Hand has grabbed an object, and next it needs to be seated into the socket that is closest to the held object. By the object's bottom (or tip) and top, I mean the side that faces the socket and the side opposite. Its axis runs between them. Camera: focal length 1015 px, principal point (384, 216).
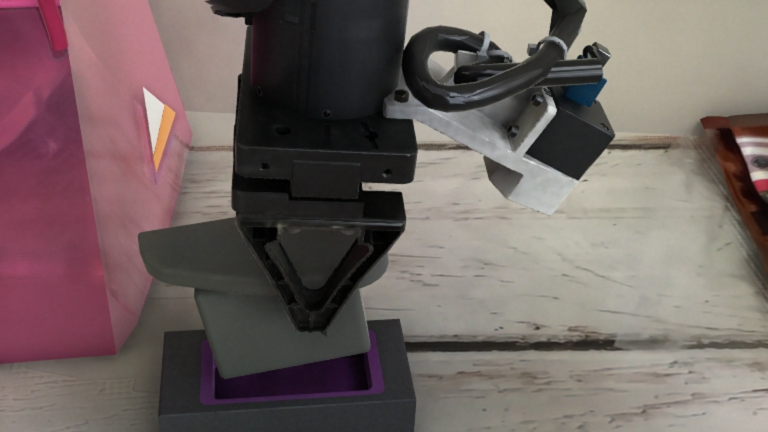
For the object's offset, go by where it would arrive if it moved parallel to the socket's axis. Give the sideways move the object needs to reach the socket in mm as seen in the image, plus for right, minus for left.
-1.8 mm

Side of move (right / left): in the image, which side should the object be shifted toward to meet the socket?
Left

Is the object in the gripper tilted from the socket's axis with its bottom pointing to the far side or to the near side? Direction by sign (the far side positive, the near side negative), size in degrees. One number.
0

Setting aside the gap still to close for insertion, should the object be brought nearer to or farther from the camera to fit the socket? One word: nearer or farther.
nearer

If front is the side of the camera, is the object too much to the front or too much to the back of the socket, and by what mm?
Too much to the back, 3.4 mm.

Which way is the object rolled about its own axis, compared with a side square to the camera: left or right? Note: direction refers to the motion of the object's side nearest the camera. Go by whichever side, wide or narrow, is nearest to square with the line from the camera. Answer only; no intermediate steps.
Left

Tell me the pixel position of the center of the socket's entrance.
(291, 365)

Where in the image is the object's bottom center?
(294, 342)

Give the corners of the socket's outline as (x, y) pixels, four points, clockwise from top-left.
(213, 342), (364, 333), (373, 389), (211, 399)

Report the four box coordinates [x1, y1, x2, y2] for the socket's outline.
[211, 333, 373, 399]

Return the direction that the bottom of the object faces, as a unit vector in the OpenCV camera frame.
[0.14, 0.79, 0.59]

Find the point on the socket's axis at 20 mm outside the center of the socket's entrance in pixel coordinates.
(290, 333)

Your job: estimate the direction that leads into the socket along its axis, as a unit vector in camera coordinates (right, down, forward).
[-0.04, 0.81, 0.58]

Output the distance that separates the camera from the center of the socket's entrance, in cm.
48.8 cm

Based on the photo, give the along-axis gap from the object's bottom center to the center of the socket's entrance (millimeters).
11.6 mm

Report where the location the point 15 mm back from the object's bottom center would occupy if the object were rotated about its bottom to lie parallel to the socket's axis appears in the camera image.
(294, 318)

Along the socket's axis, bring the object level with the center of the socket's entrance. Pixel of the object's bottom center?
(295, 360)
